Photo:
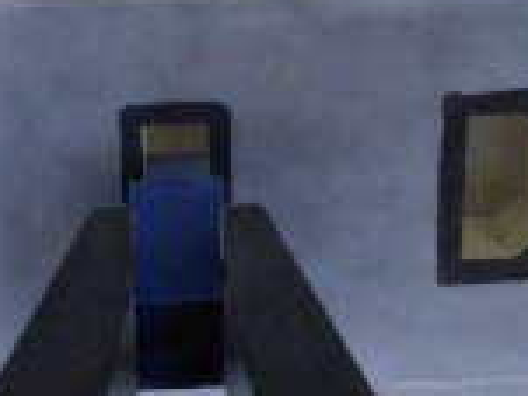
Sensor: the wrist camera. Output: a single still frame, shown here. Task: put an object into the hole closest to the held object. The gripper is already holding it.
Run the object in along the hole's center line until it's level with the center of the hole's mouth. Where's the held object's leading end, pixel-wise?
[179, 227]

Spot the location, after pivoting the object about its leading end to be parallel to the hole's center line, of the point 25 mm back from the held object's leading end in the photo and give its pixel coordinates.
[178, 342]

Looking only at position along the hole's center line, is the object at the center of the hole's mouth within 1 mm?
yes

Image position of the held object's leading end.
[179, 227]

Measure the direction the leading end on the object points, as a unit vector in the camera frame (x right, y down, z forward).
[-0.05, -0.42, 0.91]

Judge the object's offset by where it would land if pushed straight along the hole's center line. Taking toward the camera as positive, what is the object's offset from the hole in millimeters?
-3 mm

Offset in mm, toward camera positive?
-3 mm

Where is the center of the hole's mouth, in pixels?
[178, 204]

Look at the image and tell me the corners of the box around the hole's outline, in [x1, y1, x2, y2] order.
[140, 123, 214, 282]

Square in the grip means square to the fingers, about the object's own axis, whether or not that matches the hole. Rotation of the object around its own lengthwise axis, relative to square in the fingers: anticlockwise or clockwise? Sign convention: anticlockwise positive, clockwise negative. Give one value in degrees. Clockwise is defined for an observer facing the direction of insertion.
2

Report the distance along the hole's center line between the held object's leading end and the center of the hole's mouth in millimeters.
0 mm

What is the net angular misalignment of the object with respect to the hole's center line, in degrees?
1°
